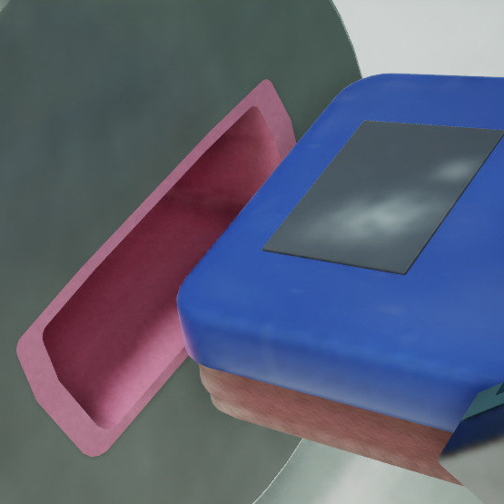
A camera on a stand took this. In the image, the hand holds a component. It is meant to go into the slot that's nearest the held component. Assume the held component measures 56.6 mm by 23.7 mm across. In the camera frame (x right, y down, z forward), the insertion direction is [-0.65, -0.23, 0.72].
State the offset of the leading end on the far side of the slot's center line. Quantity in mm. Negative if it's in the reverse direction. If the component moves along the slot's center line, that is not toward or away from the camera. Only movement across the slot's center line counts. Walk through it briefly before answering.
Leading end at [275, 237], slot at [180, 267]
Gap along the axis ≈ 16.7 mm
Pushed straight in, it lands at [191, 221]
Its miss has a component of 0.8 px to the far side
Scale that way ≈ 4.11 px/mm
Offset = 0.8 / 4.11 = 0.2 mm
Final answer: 0.2
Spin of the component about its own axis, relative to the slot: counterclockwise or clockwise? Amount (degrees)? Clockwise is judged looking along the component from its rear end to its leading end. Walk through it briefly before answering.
Across its leading end, its midline runs from [182, 354] to [356, 135]
Matched to the slot, that would run from [183, 357] to [356, 132]
So it's rolled about 1° clockwise
Final answer: Clockwise, 1°
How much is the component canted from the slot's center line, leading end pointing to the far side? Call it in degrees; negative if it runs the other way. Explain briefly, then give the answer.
If it were straight, the component would be seen about 53° from end-on
It's seen about 57° from end-on
Its rear end leans 57 - 53 = 4° to the far side, so its leading end points to the near side
Final answer: -4
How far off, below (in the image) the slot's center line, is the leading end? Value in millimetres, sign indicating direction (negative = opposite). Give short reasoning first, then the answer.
Leading end at [275, 237], slot at [180, 267]
Gap along the axis ≈ 16.7 mm
Pushed straight in, it lands at [191, 221]
Its miss has a component of 47.3 px toward the top of the picture
Scale that way ≈ 6.3 px/mm
Offset = 47.3 / 6.3 = 7.5 mm
Final answer: -7.5
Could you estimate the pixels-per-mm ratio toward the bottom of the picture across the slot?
6.3
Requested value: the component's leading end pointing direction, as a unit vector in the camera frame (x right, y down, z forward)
[-0.70, -0.20, 0.68]
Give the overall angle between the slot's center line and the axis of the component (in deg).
4°
